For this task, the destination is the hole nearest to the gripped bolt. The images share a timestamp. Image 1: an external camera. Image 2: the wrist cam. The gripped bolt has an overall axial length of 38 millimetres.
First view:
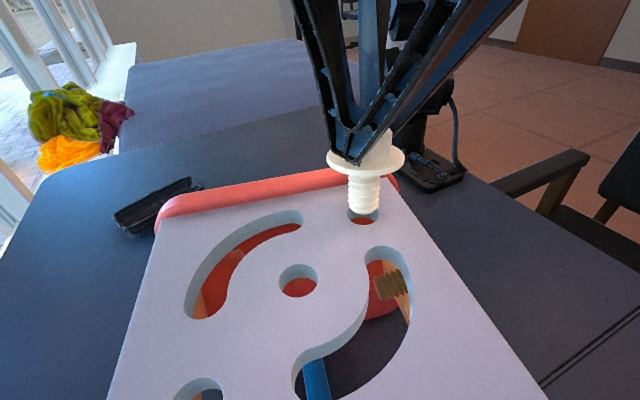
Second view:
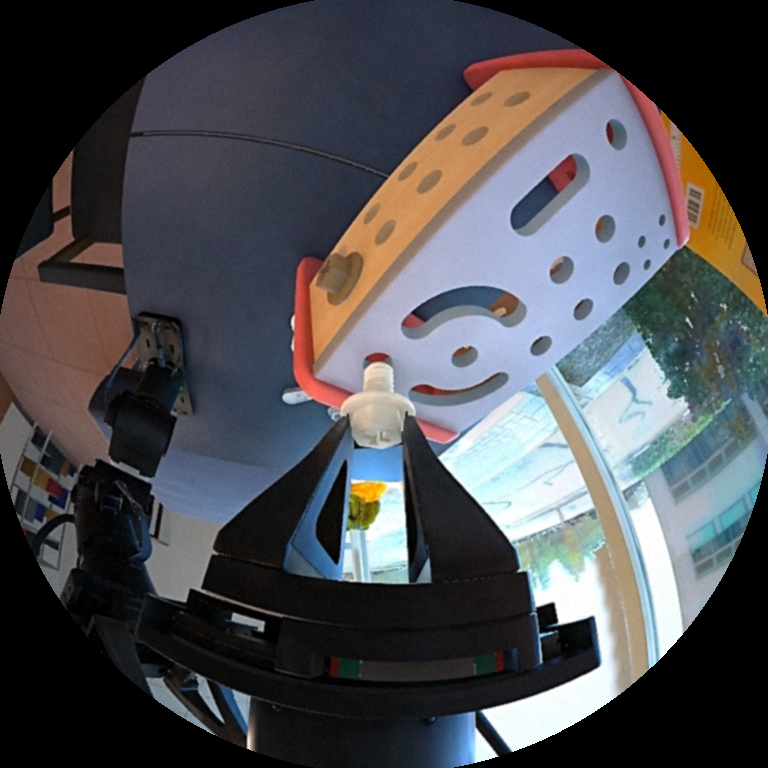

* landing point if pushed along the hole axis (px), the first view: x=362, y=214
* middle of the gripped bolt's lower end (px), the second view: x=379, y=368
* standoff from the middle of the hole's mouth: 4.0 mm
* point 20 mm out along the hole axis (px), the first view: x=363, y=180
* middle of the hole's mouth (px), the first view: x=362, y=213
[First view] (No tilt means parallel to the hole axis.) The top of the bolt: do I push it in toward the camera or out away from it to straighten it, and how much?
In toward the camera, 8 degrees
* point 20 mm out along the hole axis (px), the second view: x=382, y=394
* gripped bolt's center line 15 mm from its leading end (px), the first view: x=364, y=180
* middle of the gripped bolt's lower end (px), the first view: x=362, y=208
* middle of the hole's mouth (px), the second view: x=377, y=364
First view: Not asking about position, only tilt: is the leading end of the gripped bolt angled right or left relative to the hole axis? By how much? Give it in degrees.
0°
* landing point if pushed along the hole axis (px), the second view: x=378, y=363
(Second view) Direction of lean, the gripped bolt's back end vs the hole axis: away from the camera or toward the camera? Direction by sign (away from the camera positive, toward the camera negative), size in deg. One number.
3
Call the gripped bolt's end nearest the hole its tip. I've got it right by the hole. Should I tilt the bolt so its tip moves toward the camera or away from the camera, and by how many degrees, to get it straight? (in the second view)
Tip away from the camera, 3°
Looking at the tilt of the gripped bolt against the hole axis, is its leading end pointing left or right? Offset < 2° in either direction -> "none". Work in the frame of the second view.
right
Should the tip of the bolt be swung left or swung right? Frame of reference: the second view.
It should be swung left.
